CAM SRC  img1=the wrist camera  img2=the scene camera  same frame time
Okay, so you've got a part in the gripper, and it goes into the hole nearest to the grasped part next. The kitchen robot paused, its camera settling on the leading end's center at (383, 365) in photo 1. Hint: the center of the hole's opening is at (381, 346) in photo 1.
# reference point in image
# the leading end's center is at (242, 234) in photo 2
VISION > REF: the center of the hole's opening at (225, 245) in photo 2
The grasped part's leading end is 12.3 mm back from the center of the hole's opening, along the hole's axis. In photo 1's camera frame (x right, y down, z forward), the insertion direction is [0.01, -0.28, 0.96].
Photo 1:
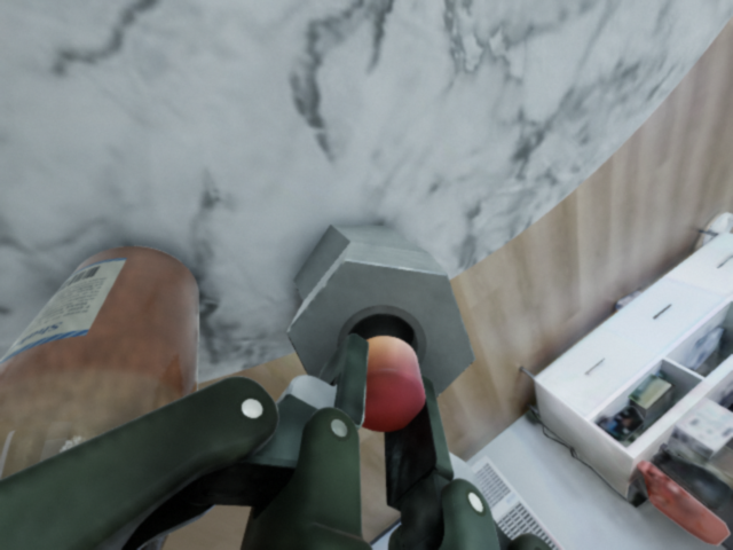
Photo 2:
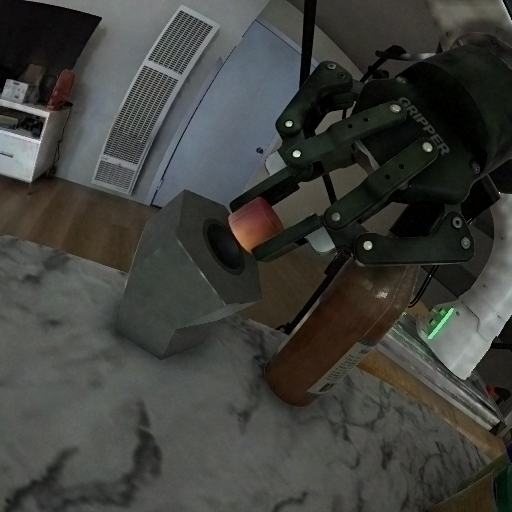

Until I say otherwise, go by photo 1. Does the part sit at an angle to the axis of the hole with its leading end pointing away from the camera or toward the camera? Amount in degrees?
toward, 5°
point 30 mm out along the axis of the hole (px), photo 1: (385, 394)
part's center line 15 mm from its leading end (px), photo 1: (384, 394)
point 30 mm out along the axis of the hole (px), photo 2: (270, 218)
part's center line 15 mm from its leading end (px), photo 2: (266, 219)
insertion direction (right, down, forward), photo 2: [-0.81, 0.45, 0.38]
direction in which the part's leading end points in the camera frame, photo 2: [-0.81, 0.49, 0.31]
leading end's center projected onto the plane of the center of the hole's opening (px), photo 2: (225, 245)
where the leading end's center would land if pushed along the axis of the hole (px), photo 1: (381, 348)
